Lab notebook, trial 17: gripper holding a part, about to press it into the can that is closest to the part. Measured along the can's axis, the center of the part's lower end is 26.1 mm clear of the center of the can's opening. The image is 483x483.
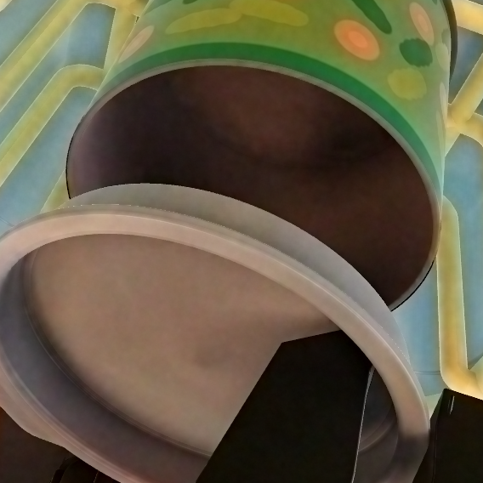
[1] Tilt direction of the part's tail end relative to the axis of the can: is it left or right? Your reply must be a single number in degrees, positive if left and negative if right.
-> 5
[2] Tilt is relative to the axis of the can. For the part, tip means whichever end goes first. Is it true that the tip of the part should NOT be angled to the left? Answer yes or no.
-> no
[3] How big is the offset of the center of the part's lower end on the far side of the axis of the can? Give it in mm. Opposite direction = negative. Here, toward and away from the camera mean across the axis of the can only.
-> 0
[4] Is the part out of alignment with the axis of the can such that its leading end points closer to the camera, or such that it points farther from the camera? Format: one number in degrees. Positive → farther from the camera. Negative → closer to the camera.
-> 0
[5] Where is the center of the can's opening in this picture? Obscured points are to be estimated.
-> (244, 218)
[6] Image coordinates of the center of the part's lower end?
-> (206, 338)
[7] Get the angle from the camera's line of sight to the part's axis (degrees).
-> 54 degrees
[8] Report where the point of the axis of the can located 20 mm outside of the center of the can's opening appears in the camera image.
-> (217, 308)
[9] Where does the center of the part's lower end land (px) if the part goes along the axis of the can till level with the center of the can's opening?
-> (243, 216)
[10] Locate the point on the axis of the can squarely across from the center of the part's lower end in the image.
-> (208, 340)
